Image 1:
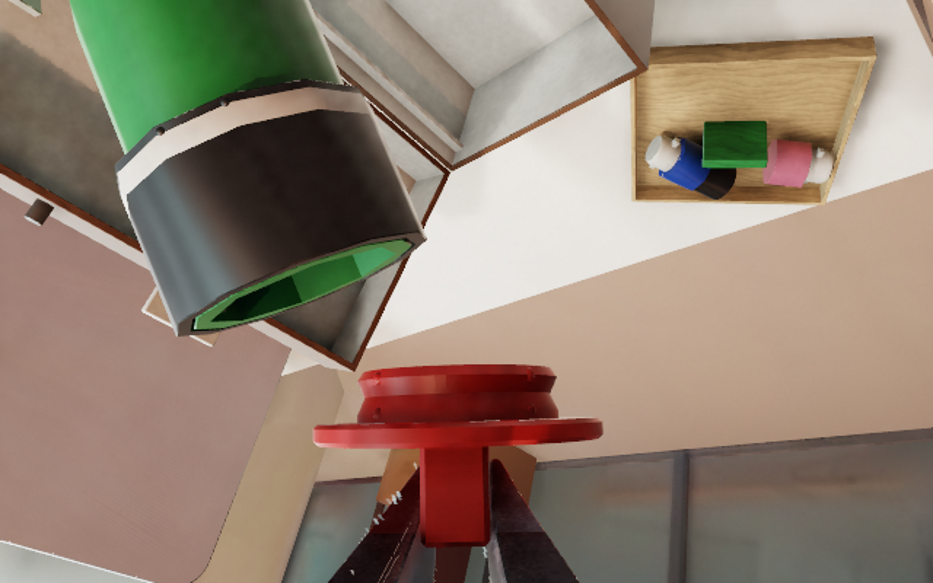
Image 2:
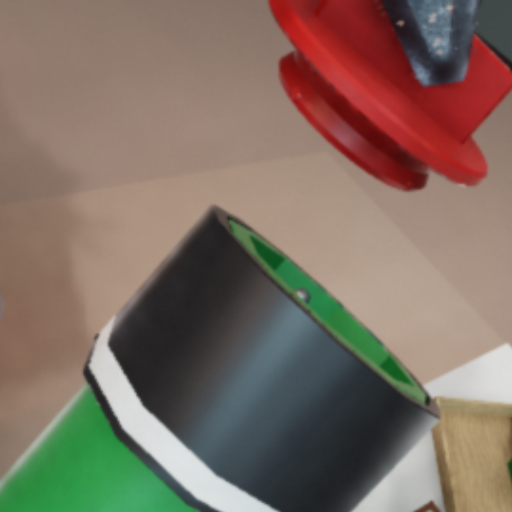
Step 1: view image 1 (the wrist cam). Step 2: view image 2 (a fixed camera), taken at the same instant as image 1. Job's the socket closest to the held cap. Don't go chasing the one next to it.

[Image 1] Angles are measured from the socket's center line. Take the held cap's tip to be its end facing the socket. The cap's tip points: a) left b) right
b

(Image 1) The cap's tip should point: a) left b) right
a

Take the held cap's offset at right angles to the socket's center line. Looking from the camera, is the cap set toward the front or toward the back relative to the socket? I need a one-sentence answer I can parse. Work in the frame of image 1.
It is set toward the front.

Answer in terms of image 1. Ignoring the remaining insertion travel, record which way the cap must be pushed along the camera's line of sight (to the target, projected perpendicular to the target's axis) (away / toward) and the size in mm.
Away, 20.5 mm

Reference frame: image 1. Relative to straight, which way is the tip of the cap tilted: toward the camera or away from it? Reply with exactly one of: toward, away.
away

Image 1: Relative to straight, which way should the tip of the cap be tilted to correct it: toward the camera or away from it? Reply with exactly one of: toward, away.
toward
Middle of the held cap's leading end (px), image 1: (457, 371)
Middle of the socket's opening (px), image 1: (307, 286)
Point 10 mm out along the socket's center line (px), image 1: (323, 325)
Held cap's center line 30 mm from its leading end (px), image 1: (460, 522)
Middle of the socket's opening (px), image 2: (334, 312)
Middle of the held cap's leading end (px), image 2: (352, 129)
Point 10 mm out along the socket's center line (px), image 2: (367, 276)
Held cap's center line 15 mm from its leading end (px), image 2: (395, 73)
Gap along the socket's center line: 31.5 mm
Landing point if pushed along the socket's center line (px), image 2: (260, 233)
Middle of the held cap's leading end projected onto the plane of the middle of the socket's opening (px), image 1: (399, 233)
